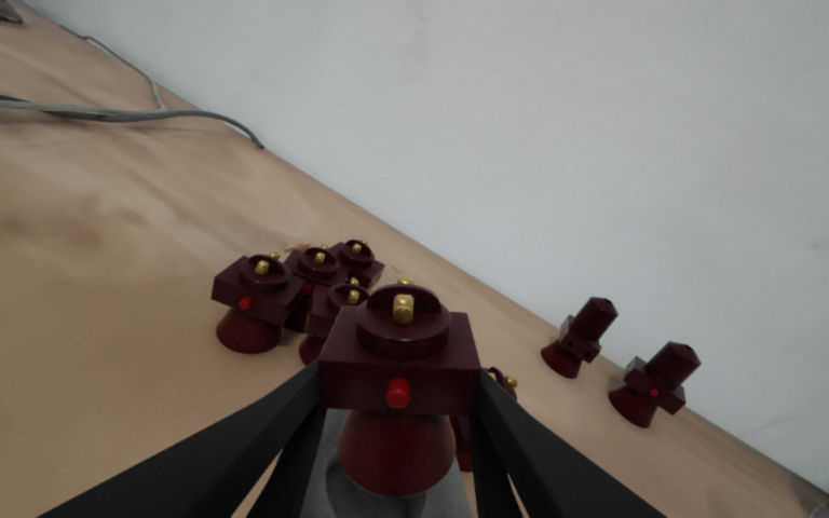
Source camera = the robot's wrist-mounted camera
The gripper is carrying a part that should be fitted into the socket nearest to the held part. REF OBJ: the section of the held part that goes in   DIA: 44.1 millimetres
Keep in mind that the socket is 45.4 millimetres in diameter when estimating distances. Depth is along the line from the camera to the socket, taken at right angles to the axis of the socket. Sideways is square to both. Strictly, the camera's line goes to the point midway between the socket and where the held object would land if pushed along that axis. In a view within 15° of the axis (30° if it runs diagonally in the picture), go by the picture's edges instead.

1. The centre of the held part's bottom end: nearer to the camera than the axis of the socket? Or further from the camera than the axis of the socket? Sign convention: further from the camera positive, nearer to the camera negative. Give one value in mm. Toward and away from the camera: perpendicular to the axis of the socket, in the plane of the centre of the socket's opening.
-6.1

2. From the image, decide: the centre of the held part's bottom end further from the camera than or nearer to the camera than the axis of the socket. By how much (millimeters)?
nearer, 6.1 mm

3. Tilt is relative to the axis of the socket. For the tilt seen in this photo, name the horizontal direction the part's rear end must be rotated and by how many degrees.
Right, 20°

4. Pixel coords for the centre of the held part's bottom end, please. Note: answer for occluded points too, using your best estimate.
x=397, y=439

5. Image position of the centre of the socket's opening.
x=377, y=478

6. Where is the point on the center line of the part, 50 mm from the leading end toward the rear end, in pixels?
x=403, y=324

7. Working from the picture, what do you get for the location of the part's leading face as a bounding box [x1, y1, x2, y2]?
[336, 397, 455, 498]

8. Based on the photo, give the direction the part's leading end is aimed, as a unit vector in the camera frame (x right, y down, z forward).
[-0.06, 0.94, 0.35]

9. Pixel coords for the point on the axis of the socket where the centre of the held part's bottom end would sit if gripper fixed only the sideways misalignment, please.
x=406, y=430
